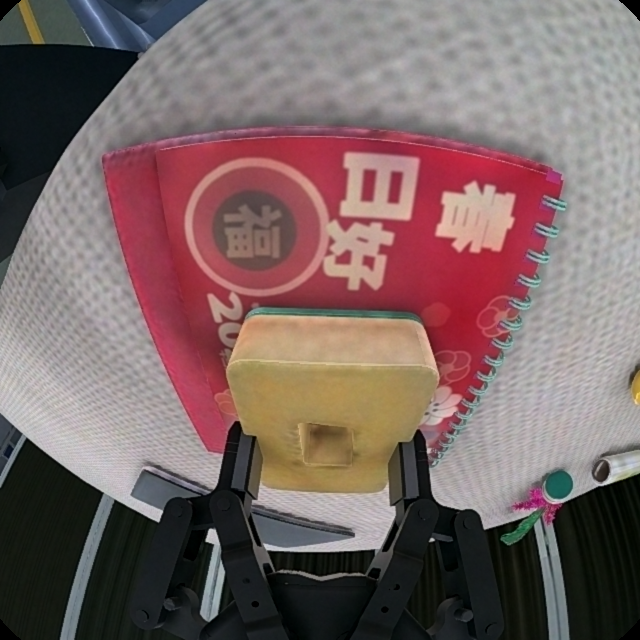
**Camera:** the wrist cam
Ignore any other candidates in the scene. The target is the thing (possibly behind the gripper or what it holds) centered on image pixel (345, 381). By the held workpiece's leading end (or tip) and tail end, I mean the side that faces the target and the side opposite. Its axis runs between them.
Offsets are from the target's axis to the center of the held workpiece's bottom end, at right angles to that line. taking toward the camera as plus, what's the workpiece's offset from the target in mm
-11 mm

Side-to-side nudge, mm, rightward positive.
8 mm

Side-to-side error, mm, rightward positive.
-8 mm

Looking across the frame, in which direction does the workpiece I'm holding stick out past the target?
To the left.
